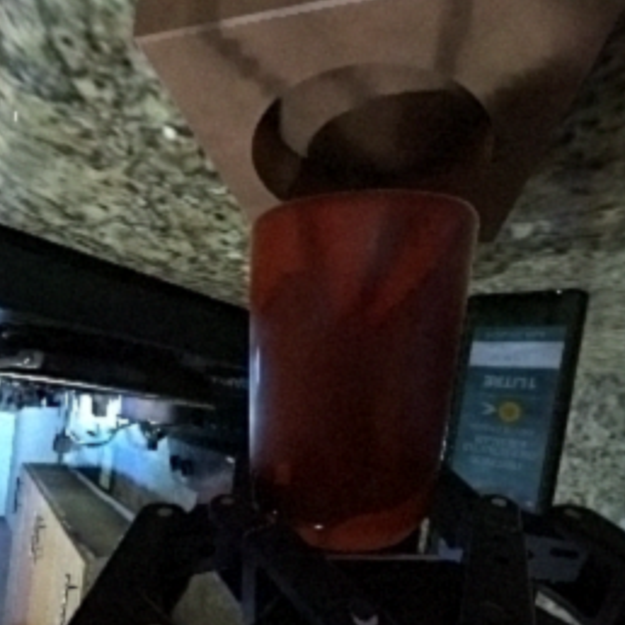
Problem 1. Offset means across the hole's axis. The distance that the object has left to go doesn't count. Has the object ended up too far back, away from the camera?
Yes
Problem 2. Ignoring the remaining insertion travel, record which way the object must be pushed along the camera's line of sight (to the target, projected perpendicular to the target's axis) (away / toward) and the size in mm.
Toward, 3.2 mm
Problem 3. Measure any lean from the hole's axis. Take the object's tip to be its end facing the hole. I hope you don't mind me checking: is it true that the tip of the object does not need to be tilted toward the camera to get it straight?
Yes
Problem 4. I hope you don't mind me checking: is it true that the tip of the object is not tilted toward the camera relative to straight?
No
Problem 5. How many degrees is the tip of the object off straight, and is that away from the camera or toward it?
16°, toward the camera
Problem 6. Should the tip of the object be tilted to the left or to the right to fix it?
The tip should be tilted to the right.
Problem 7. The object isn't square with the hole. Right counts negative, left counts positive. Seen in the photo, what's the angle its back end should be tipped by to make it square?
5°
